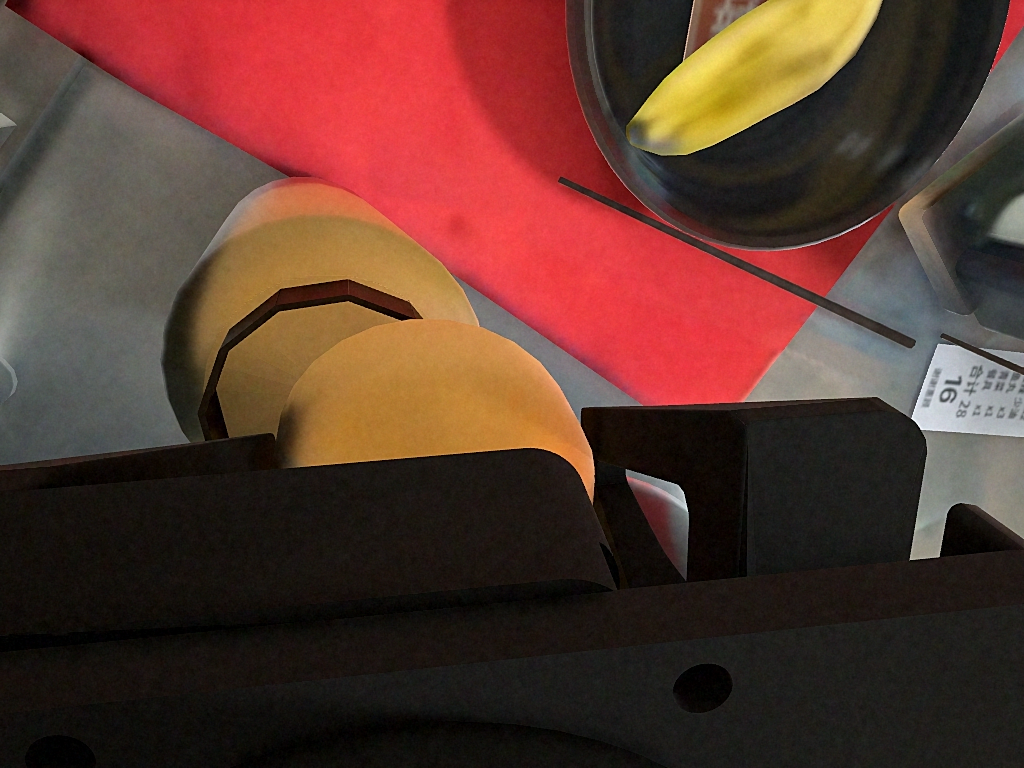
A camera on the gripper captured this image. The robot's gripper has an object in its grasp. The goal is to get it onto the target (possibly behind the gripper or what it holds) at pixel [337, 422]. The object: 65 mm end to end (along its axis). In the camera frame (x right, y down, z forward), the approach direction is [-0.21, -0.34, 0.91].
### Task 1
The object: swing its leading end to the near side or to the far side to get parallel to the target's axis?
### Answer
Far side

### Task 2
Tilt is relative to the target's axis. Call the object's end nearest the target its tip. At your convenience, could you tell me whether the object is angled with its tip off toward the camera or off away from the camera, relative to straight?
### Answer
Toward

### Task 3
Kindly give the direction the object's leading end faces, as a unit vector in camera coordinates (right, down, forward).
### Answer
[-0.13, -0.47, 0.87]

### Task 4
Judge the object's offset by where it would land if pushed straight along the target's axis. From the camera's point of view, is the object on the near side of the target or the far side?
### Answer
The far side.

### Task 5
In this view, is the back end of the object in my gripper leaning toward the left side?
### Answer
Yes

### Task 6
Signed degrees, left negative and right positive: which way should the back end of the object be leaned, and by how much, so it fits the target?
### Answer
+5°

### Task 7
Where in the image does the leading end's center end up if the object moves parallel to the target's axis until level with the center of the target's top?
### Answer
(425, 434)

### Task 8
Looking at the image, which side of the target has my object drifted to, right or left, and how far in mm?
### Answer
Right, 18.3 mm

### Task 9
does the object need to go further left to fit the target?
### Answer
yes

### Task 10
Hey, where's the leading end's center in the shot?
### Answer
(430, 454)

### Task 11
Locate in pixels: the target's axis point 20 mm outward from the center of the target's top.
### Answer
(336, 463)

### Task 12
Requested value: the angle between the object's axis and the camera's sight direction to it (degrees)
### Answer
34

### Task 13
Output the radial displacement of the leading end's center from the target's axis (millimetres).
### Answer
19.1
